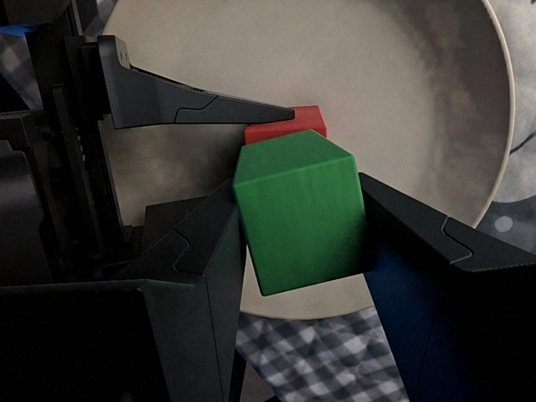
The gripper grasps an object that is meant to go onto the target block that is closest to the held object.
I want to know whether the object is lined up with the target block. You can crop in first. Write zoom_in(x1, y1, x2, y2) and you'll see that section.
zoom_in(130, 50, 410, 330)
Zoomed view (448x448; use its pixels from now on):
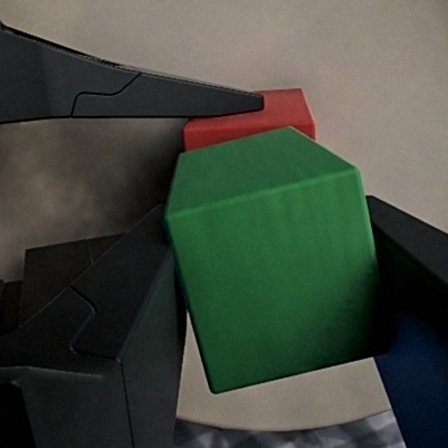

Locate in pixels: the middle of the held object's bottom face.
(248, 196)

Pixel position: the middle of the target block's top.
(251, 190)

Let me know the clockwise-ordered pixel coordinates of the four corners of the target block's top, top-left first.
(180, 128), (315, 120), (318, 248), (191, 253)

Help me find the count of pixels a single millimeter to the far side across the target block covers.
3.9

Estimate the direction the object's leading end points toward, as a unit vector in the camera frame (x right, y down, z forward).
[-0.03, -0.25, 0.97]

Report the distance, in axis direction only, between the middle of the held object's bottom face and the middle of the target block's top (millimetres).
3.8

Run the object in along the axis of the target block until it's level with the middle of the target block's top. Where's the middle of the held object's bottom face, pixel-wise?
(248, 192)

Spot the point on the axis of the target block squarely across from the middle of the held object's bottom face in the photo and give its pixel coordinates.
(250, 194)

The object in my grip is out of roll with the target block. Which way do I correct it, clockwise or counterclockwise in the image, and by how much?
Clockwise, by 10°.

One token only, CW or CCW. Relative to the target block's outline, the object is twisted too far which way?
CCW

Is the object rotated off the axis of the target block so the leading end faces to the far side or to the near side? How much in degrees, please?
7° to the far side

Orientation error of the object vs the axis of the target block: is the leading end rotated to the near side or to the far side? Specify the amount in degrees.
7° to the far side

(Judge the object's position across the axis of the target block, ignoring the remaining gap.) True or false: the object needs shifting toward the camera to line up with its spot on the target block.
True

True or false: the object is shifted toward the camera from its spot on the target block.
False

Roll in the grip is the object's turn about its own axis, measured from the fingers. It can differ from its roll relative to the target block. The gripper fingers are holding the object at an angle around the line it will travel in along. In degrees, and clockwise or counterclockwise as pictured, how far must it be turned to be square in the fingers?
11 degrees, clockwise

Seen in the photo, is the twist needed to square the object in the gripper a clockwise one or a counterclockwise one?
It's a clockwise twist.

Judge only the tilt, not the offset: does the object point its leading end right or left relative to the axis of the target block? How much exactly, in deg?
6° left
